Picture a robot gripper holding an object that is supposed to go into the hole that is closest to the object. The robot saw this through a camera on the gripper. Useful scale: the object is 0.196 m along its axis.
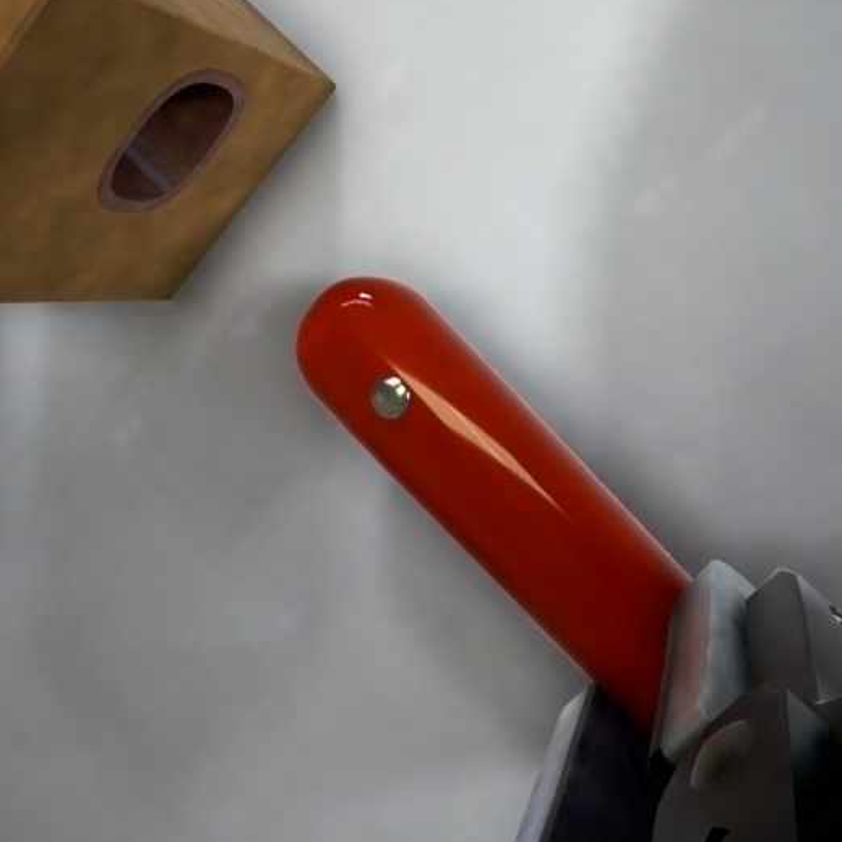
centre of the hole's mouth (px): (174, 143)
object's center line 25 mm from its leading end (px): (460, 440)
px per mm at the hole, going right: 8.0
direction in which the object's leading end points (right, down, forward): [-0.71, -0.68, 0.19]

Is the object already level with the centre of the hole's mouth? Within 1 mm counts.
no
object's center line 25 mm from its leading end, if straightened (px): (462, 438)
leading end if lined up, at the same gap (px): (316, 287)
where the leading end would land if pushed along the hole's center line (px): (184, 158)

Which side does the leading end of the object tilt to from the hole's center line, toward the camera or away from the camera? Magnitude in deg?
0.6° away

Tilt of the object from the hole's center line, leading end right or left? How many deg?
0.5° right

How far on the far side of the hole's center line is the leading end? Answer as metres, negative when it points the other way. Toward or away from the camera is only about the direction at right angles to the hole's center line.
0.0041
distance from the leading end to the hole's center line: 0.0041 m
